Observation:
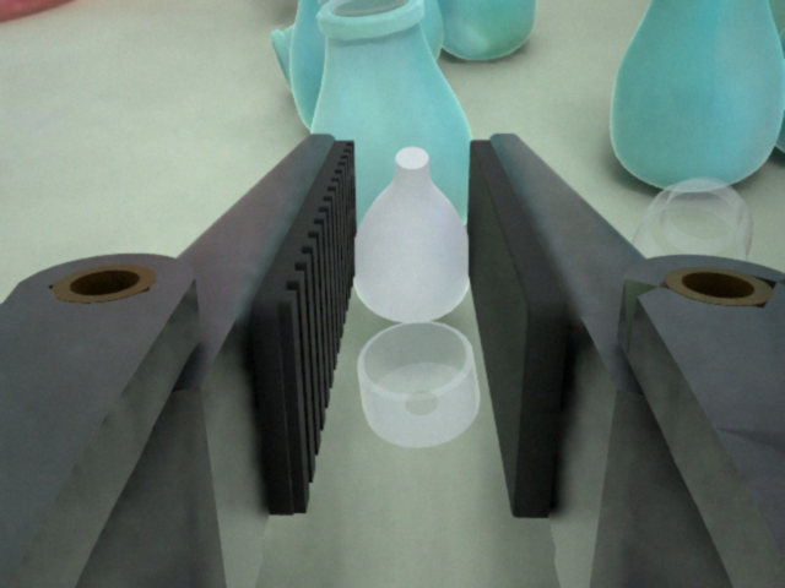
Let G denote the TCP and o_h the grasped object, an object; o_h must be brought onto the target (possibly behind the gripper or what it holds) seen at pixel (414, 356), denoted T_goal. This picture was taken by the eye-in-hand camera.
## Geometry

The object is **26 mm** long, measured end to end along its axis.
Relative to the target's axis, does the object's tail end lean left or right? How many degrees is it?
Right, 5°
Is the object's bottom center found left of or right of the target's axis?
Right
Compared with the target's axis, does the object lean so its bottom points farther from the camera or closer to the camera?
Farther
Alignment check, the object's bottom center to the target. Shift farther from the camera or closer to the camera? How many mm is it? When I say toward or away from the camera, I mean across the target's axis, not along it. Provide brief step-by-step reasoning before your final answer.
Bottom at (411, 276), target at (414, 356)
Gap along the axis ≈ 9.0 mm
Pushed straight on, it lands at (417, 317)
Its miss has a component of 38.3 px farther from the camera
Scale that way ≈ 3.88 px/mm
Offset = 38.3 / 3.88 = 9.9 mm
Final answer: Closer, 9.9 mm
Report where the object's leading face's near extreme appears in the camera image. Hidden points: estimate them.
(417, 324)
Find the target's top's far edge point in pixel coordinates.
(409, 319)
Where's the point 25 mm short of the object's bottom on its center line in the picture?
(412, 163)
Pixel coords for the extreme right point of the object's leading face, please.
(469, 271)
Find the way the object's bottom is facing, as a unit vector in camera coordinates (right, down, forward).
[0.01, 0.61, 0.79]
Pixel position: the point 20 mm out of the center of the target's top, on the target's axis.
(399, 257)
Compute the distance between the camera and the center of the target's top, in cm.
11.8 cm
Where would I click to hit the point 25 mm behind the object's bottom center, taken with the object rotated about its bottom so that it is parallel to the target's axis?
(391, 139)
